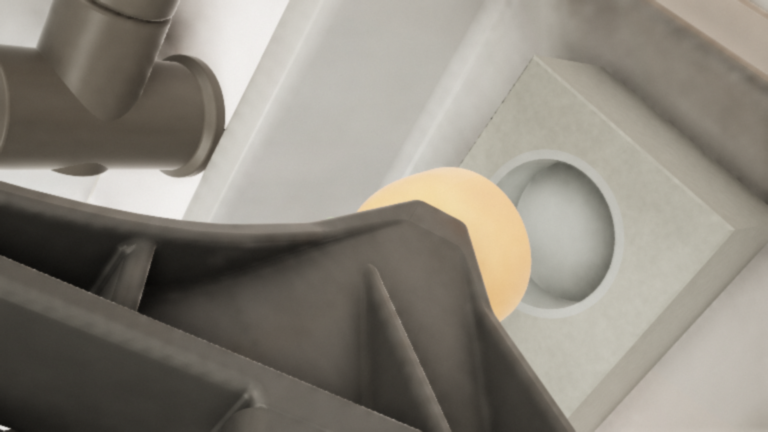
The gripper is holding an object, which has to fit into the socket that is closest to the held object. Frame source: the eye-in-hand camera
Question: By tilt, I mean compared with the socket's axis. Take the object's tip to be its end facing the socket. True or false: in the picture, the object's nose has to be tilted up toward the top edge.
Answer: False

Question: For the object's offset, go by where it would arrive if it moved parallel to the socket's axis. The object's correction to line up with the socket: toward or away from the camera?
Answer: Toward

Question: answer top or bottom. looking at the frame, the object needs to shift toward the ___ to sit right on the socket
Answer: top

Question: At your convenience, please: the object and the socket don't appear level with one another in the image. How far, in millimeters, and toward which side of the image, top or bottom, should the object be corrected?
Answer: Toward the top, 0.7 mm

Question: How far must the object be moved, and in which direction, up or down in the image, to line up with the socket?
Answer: 0.7 mm up

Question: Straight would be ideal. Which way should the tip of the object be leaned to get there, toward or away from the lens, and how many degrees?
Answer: Toward the lens, 4°

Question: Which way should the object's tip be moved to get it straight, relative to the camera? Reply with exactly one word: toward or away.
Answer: toward

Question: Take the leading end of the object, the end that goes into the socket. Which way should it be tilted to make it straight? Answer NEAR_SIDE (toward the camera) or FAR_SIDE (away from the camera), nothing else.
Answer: NEAR_SIDE
